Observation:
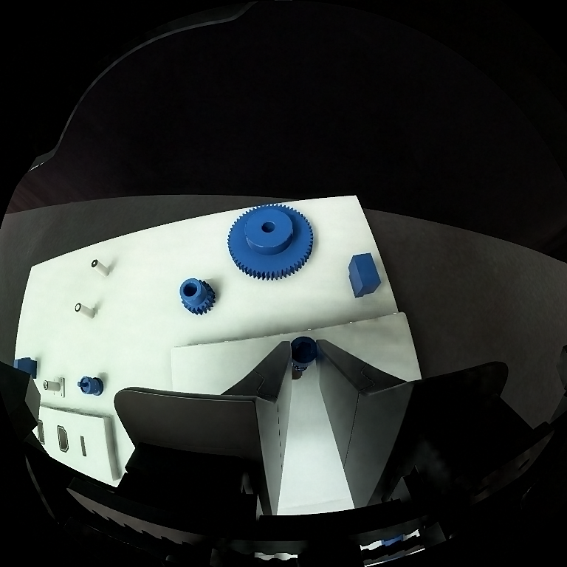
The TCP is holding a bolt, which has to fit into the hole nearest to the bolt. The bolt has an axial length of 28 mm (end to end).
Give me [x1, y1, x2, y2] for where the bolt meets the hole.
[250, 310, 350, 410]
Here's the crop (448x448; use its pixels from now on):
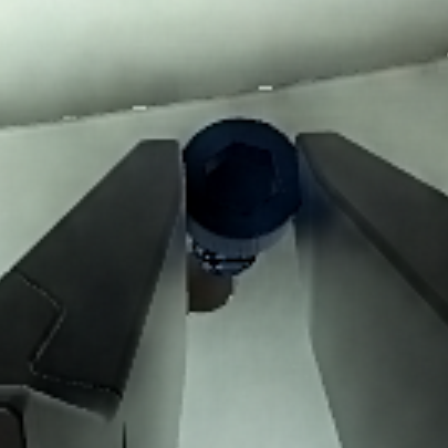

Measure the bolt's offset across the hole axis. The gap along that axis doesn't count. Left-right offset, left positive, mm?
-2.9 mm

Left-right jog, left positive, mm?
2.9 mm

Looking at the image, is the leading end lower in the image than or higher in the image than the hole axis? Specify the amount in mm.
3.6 mm higher

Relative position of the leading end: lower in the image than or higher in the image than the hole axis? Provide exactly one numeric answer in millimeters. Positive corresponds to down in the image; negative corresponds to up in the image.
-3.6

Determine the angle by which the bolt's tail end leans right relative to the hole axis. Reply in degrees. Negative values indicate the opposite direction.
1

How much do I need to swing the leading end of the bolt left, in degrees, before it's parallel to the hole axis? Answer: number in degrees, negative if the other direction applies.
-1

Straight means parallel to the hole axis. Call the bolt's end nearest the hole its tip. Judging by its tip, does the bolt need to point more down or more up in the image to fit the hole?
up

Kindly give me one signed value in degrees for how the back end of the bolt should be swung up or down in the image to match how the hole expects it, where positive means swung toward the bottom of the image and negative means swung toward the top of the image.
+8°

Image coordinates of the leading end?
(226, 243)

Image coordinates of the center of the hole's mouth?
(201, 276)

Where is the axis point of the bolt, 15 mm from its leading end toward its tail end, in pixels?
(233, 212)

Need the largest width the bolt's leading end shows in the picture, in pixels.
68

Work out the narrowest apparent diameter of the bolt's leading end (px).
64

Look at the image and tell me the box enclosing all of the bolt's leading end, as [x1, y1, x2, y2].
[192, 211, 259, 276]

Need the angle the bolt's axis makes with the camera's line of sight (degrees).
14

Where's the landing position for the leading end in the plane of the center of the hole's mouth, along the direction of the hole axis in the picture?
(224, 248)
